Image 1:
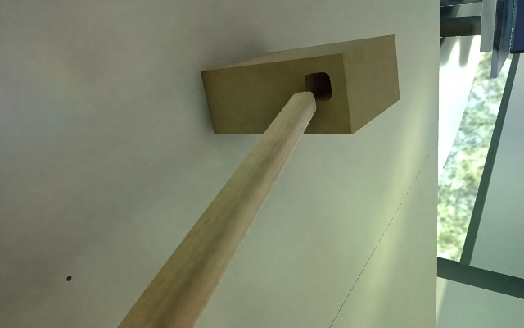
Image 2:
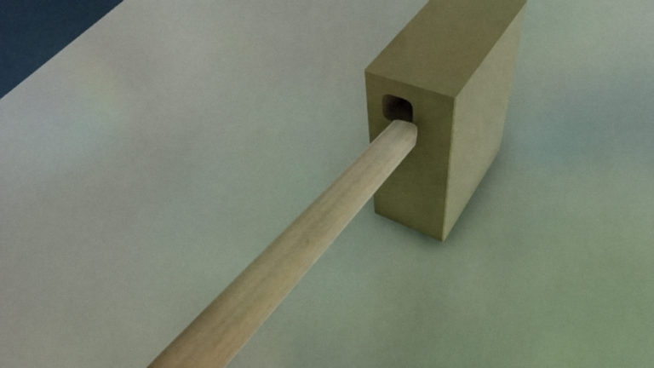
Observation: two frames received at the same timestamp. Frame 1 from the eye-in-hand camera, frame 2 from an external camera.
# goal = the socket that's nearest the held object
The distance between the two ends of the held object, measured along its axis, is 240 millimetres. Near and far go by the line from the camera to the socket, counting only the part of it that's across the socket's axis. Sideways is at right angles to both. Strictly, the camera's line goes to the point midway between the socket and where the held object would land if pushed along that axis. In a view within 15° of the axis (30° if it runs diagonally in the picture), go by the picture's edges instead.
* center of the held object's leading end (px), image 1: (304, 102)
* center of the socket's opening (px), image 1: (318, 87)
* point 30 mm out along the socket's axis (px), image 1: (268, 109)
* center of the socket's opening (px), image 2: (397, 110)
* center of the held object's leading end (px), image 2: (404, 133)
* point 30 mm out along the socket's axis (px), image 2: (338, 181)
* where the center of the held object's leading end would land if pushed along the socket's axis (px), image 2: (410, 125)
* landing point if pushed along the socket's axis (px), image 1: (309, 99)
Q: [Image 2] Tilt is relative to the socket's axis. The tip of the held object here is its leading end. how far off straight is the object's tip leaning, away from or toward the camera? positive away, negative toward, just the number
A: +17°
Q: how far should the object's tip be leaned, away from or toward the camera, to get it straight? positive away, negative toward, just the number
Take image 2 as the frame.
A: -17°
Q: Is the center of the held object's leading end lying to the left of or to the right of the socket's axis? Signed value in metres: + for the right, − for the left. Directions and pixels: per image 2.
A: +0.0055
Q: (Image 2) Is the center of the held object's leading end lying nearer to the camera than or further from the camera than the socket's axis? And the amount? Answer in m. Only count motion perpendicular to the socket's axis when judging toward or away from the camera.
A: 0.0014 m further
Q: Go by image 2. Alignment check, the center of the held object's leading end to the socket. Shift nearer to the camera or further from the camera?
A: nearer
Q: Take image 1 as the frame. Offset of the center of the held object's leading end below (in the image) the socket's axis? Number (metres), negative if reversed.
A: +0.0027
